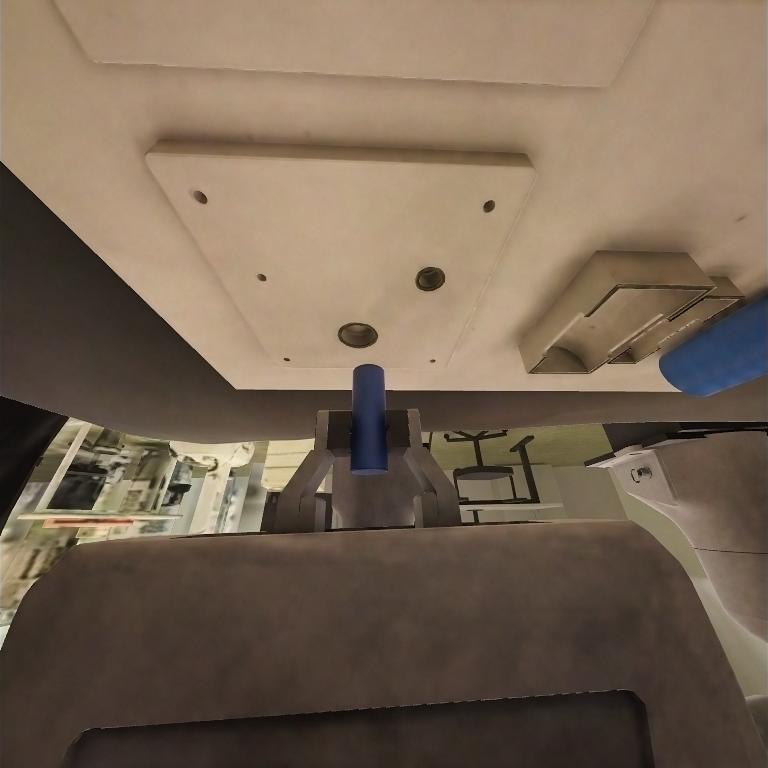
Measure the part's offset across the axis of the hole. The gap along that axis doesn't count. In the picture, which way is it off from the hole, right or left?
right
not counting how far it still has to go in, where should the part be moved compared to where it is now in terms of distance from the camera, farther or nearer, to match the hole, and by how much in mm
nearer, 1 mm
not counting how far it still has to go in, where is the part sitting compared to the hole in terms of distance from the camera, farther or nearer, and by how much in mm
farther, 1 mm
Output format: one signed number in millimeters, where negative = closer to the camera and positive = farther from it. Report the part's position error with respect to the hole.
1
